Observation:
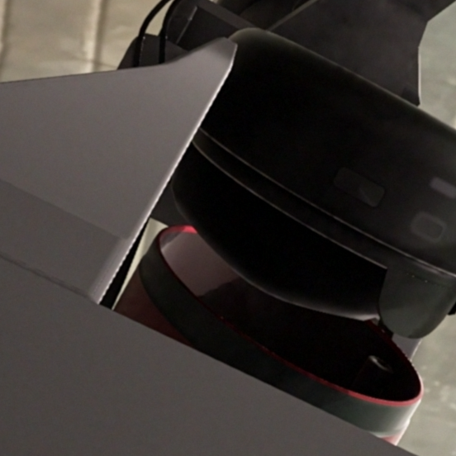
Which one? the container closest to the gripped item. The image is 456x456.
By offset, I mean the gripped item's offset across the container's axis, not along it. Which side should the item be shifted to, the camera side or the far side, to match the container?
The far side, 10.9 mm.
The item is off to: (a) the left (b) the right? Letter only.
a
